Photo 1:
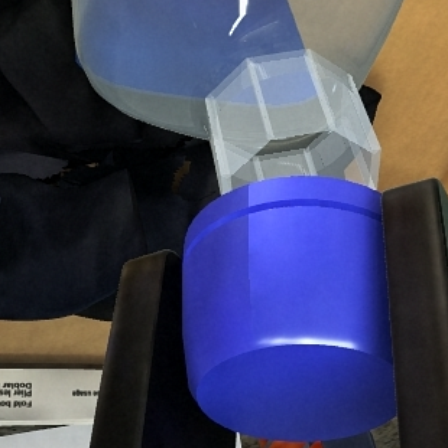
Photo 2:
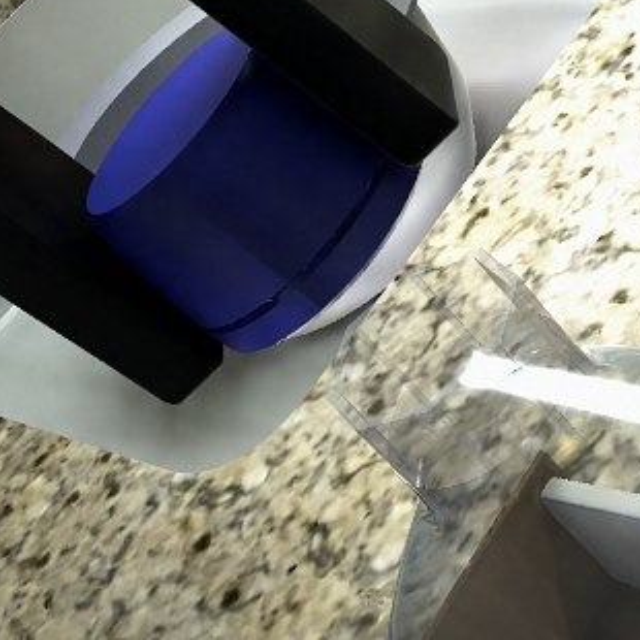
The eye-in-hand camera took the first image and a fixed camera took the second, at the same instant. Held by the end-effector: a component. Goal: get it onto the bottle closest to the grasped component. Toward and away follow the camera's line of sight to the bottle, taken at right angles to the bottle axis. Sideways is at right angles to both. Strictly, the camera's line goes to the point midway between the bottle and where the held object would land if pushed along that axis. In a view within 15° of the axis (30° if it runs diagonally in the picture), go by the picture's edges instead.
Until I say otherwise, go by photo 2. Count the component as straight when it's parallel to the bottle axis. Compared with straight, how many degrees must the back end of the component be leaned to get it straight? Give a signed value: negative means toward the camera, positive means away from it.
-8°
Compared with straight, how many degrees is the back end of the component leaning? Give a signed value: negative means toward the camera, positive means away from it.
+8°
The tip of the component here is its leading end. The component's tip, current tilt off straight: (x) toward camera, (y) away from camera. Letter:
x
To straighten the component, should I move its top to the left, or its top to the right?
Top to the right
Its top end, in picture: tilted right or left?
left
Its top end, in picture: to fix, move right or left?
right
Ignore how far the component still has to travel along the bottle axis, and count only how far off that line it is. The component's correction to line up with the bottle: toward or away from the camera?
Toward
